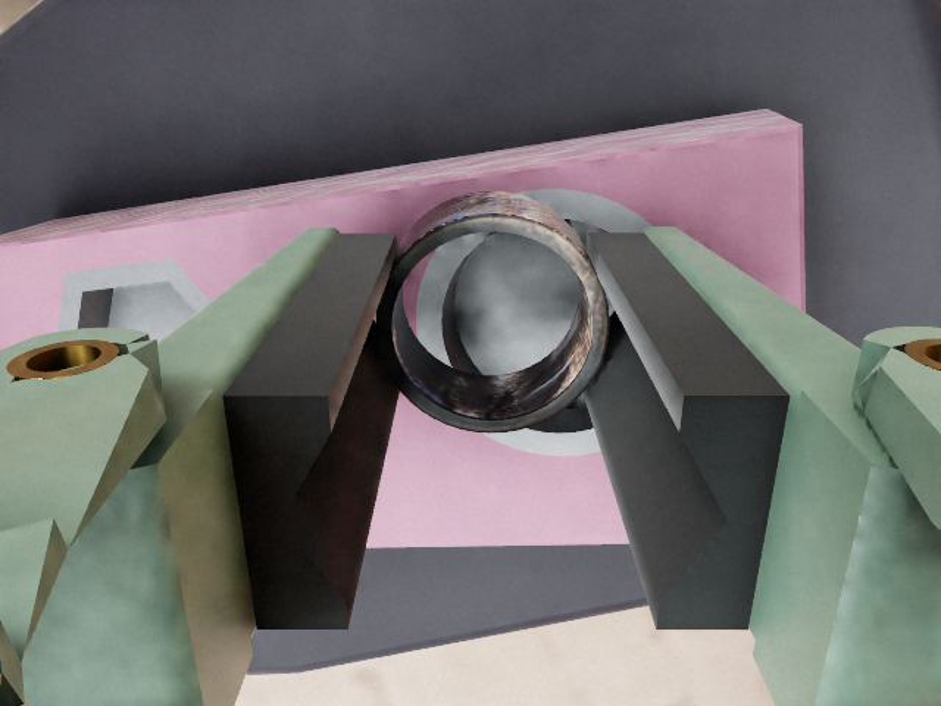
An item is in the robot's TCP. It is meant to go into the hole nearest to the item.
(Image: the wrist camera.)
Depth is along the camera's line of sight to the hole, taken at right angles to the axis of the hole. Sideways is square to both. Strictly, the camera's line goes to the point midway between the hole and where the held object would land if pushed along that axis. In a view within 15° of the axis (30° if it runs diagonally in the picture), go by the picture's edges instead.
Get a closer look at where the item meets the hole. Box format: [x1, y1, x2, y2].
[300, 0, 850, 550]
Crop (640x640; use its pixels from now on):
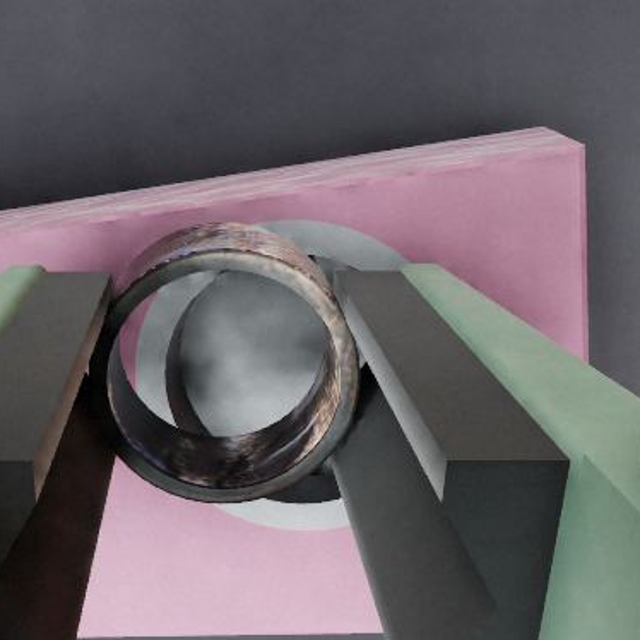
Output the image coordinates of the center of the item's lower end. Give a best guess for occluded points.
(222, 343)
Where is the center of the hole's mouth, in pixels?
(293, 385)
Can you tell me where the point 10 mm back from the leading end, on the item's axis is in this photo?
(223, 371)
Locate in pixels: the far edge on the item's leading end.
(179, 445)
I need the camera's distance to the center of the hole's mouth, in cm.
11.0 cm
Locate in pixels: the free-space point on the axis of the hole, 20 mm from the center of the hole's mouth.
(272, 450)
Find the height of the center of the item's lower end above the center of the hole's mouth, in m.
0.0036 m
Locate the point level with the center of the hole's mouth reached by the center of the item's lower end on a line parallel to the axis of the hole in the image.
(227, 334)
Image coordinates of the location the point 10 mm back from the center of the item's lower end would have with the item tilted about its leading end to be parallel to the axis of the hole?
(205, 369)
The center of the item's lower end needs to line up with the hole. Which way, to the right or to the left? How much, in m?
right, 0.0103 m
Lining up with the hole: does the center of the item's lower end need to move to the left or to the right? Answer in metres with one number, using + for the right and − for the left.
+0.0103
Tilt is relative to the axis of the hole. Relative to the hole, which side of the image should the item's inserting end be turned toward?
Right
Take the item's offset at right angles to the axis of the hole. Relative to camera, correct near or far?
Far
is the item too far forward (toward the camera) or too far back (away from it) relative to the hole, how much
too far forward, 2.6 mm
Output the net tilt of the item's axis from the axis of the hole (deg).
11.6°
